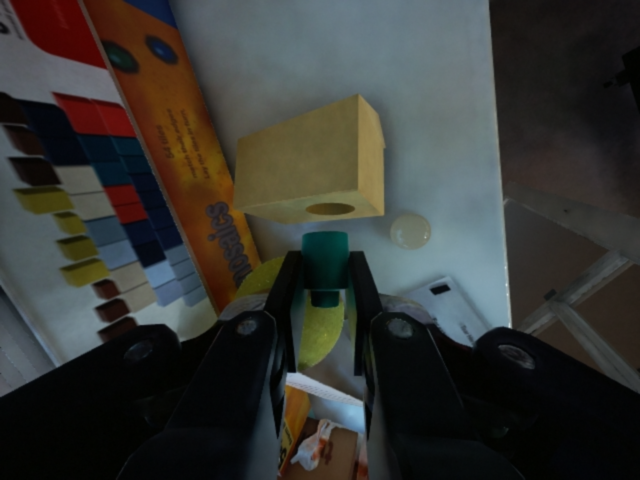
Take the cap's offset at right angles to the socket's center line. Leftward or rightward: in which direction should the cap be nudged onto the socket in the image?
Rightward

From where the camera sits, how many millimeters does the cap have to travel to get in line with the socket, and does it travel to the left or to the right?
2 mm, to the right

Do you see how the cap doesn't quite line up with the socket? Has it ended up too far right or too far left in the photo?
It's ended up too far left.
